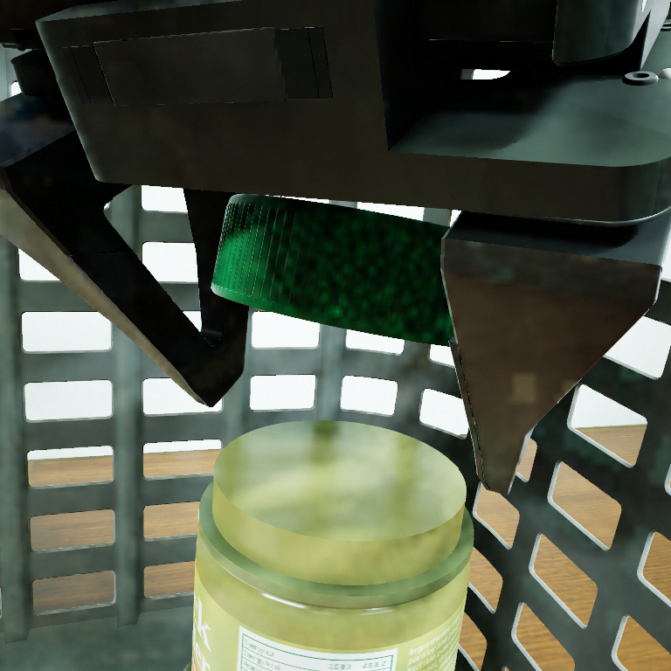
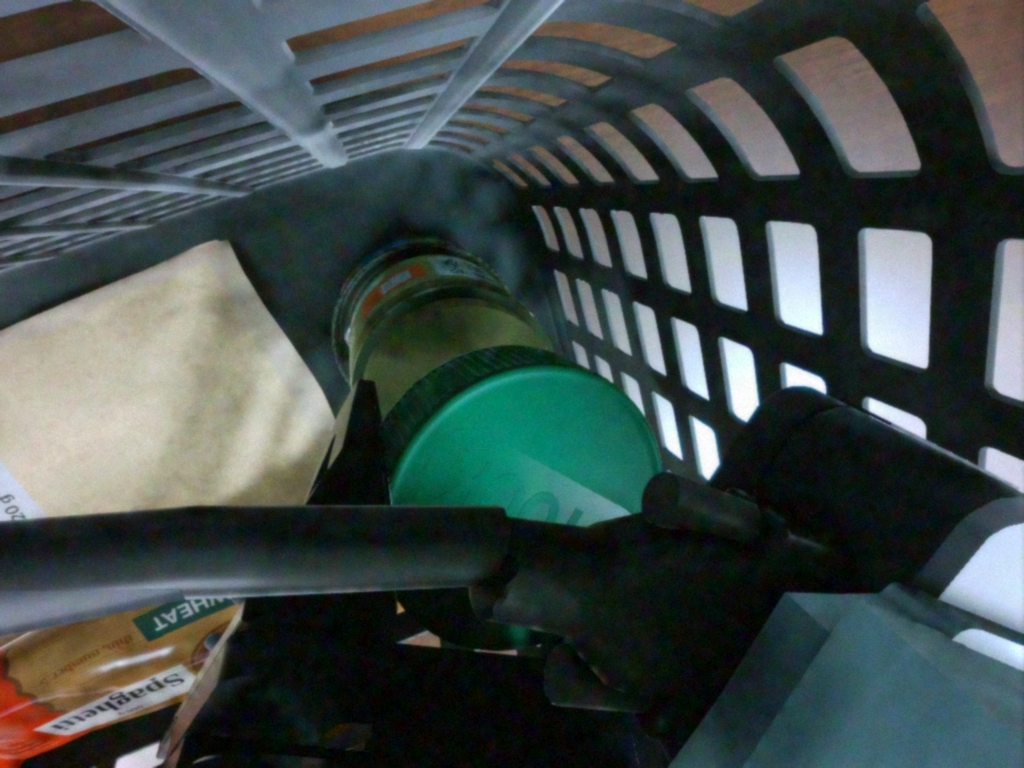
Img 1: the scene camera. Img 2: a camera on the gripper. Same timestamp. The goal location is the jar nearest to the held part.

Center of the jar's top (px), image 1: (340, 468)
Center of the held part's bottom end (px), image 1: (366, 316)
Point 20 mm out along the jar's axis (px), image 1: (347, 389)
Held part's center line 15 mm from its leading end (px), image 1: (380, 248)
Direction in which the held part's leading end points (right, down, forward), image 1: [-0.18, 0.98, 0.12]
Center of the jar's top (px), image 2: (465, 403)
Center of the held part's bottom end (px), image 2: (503, 481)
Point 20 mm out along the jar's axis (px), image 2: (477, 433)
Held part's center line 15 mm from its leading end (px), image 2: (525, 505)
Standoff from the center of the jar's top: 39 mm
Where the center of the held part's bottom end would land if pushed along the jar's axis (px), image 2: (474, 415)
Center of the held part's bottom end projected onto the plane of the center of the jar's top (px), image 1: (352, 477)

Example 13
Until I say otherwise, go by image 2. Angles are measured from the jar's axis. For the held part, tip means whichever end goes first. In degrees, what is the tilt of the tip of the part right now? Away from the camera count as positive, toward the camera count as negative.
+5.9°

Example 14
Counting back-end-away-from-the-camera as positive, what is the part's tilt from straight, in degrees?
-5.9 degrees

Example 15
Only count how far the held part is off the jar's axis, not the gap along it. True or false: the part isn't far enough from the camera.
False

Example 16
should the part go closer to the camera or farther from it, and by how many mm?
closer to the camera, 5 mm

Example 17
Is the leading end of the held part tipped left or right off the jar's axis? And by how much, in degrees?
9.1 deg left
